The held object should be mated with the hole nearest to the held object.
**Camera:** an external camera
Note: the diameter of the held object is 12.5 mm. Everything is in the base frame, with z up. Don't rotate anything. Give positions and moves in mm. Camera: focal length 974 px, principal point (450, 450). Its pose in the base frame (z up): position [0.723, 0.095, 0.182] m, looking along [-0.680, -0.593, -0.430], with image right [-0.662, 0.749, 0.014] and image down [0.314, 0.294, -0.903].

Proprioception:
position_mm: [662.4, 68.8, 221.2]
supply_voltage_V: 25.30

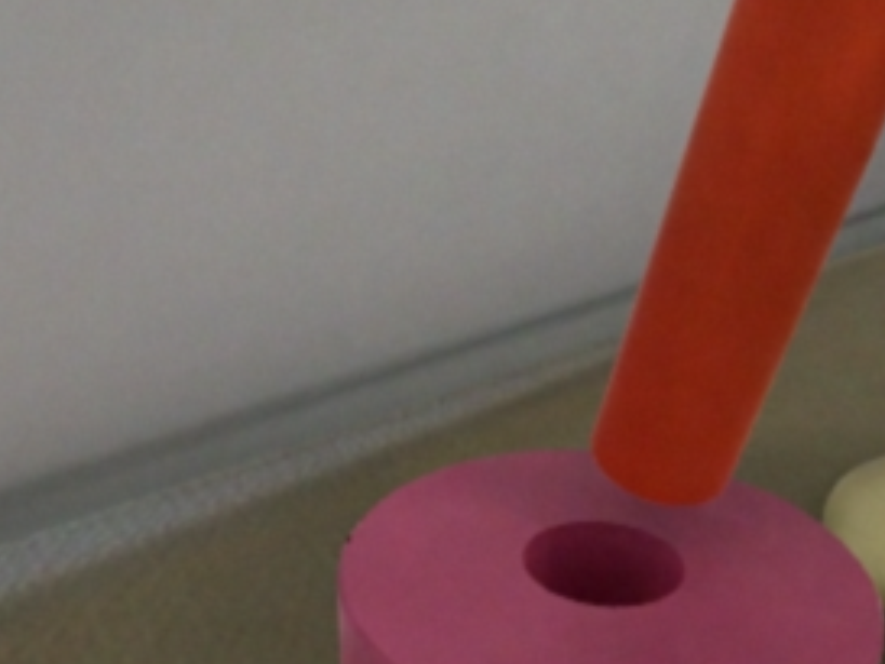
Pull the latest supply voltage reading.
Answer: 25.30 V

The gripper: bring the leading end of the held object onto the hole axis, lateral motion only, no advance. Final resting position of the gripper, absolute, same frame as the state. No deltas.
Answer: [669.4, 68.4, 221.2]
